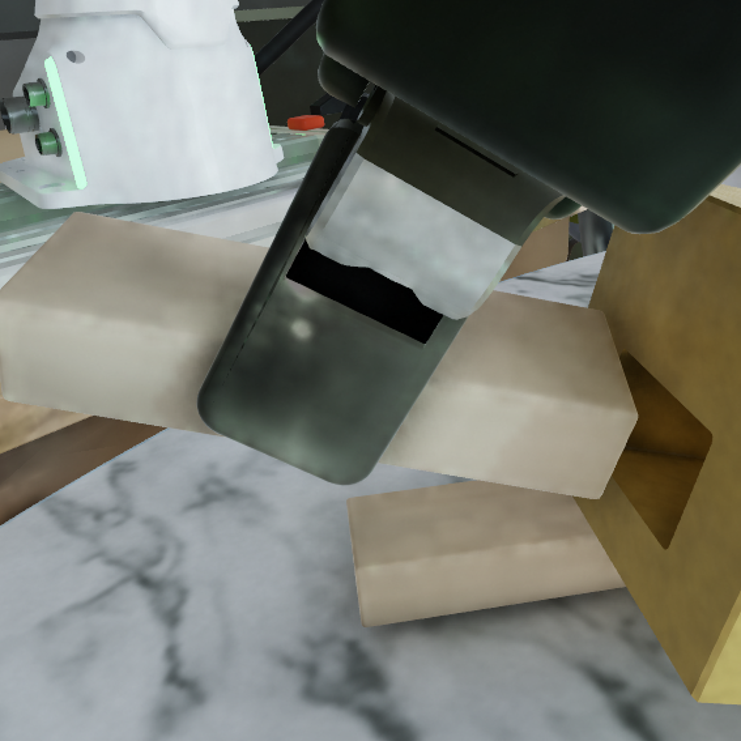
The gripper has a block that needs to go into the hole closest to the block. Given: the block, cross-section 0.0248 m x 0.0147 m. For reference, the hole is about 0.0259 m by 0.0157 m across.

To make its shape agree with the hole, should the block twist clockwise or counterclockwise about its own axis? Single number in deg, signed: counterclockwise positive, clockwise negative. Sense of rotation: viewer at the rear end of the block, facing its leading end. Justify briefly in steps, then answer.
Across its leading end, its midline runs from [586, 440] to [621, 357]
Matched to the hole, that would run from [588, 447] to [619, 351]
So it's rolled about 13° clockwise
Answer: +13
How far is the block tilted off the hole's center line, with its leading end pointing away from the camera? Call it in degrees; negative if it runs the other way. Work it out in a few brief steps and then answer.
If it were straight, the block would be seen about 63° from end-on
It's seen about 71° from end-on
Its rear end leans 71 - 63 = 8° farther from the camera, so its leading end points closer to the camera
Answer: -8
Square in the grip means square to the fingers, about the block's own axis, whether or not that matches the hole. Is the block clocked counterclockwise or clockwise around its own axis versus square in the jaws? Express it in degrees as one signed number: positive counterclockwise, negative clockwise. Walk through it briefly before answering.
Across its leading end, its midline runs from [586, 440] to [621, 357]
Square in the fingers, that would run from [587, 446] to [619, 352]
So it's rolled about 11° clockwise
Answer: -11
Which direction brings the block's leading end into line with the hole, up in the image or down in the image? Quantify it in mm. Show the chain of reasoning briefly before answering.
Leading end at [603, 400], hole at [642, 440]
Gap along the axis ≈ 2.8 mm
Pushed straight in, it lands at [622, 403]
Its miss has a component of 34.1 px up in the image
Scale that way ≈ 7.51 px/mm
Offset = 34.1 / 7.51 = 4.5 mm
Answer: Down, 4.5 mm
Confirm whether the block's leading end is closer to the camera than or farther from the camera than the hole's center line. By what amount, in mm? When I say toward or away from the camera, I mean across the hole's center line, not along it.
Farther, 6.8 mm
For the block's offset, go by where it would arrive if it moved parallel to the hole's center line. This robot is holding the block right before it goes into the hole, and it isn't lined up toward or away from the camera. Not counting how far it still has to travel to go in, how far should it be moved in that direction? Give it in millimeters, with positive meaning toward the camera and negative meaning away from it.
+6.8 mm
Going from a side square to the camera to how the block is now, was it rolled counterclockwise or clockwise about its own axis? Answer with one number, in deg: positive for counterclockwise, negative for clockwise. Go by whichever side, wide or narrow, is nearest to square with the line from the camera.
-35
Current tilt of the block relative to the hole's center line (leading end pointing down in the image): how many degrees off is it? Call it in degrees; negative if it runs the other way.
+2
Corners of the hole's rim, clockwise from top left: [623, 347], [714, 436], [666, 552], [589, 444]
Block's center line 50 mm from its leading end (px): [237, 335]
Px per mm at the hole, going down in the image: 7.8
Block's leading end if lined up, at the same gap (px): [622, 438]
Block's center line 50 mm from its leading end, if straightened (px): [231, 345]
